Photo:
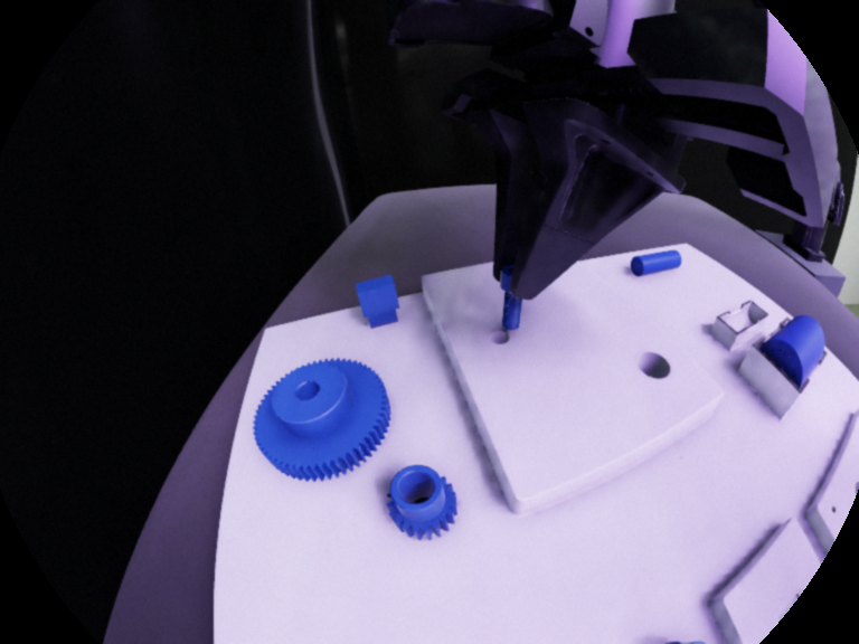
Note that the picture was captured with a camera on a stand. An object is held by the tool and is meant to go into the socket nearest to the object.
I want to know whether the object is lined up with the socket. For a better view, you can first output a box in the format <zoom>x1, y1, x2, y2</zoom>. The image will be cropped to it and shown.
<zoom>440, 260, 560, 380</zoom>
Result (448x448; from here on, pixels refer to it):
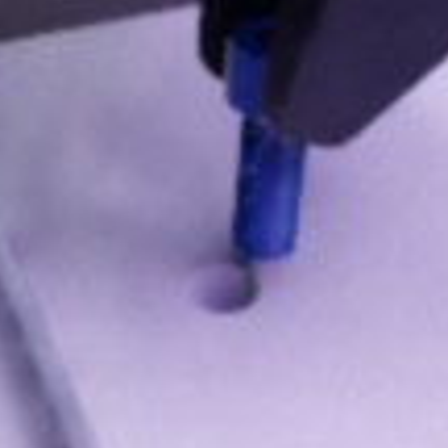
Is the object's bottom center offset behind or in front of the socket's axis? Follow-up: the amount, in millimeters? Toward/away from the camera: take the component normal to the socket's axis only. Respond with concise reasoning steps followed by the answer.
Bottom at [263, 243], socket at [223, 288]
Gap along the axis ≈ 2.6 mm
Pushed straight in, it lands at [262, 259]
Its miss has a component of 29.6 px away from the viewer
Scale that way ≈ 5.03 px/mm
Offset = 29.6 / 5.03 = 5.9 mm
Answer: Behind, 5.9 mm
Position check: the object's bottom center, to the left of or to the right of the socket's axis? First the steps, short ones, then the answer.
Bottom at [263, 243], socket at [223, 288]
Gap along the axis ≈ 2.6 mm
Pushed straight in, it lands at [262, 259]
Its miss has a component of 38.8 px to the right
Scale that way ≈ 7.89 px/mm
Offset = 38.8 / 7.89 = 4.9 mm
Answer: Right
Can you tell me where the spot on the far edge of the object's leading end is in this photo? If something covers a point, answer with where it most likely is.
[263, 225]
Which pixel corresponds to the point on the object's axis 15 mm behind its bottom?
[272, 139]
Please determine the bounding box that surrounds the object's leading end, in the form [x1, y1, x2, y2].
[231, 225, 296, 262]
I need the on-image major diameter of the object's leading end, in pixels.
65 px
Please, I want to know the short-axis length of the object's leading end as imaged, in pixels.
37 px
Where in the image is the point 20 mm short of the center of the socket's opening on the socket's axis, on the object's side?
[225, 150]
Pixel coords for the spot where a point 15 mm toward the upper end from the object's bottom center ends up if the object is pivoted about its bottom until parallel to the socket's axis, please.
[267, 141]
